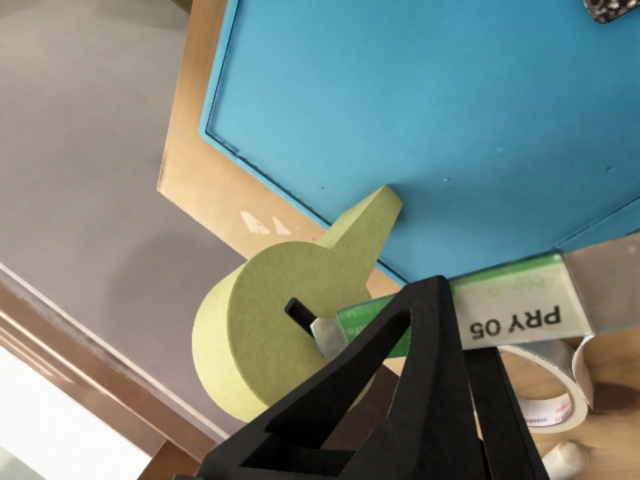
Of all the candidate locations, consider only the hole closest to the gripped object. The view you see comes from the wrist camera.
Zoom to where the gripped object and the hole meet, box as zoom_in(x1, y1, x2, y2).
zoom_in(220, 260, 390, 430)
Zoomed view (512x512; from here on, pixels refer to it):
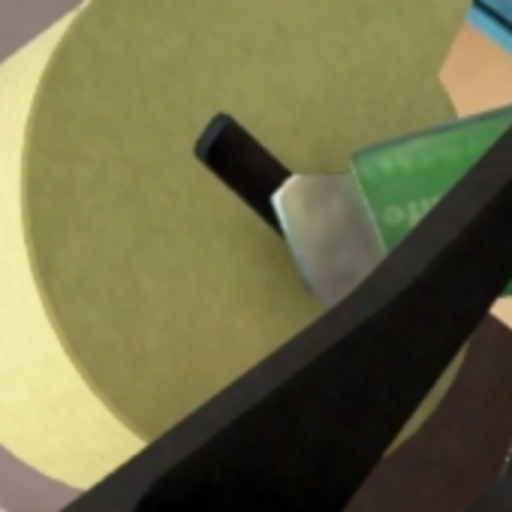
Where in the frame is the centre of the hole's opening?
(278, 196)
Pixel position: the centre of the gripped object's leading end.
(288, 248)
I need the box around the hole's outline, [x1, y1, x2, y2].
[205, 124, 343, 265]
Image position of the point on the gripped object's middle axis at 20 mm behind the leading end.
(393, 229)
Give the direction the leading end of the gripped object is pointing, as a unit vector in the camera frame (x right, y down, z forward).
[-0.66, 0.28, 0.70]
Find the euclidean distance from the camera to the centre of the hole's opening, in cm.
19.2 cm
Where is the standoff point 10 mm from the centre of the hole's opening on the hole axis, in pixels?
(317, 181)
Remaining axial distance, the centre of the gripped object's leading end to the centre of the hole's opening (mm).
5.6 mm
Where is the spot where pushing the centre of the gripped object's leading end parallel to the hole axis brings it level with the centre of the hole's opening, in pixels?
(266, 255)
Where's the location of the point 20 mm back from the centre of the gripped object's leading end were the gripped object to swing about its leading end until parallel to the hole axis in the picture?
(374, 221)
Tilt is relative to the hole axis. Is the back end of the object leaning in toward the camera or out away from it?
away
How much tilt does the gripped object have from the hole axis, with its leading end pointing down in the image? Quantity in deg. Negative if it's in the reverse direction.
-5
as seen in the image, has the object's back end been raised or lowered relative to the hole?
it's been lowered.
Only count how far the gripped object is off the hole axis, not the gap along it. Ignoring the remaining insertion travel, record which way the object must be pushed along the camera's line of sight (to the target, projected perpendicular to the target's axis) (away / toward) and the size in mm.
Away, 4.9 mm
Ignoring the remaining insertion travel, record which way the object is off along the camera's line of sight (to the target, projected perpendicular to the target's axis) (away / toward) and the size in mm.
Toward, 4.9 mm
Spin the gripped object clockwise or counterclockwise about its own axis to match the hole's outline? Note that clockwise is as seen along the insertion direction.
Counterclockwise
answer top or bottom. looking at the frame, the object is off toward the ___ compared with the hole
bottom
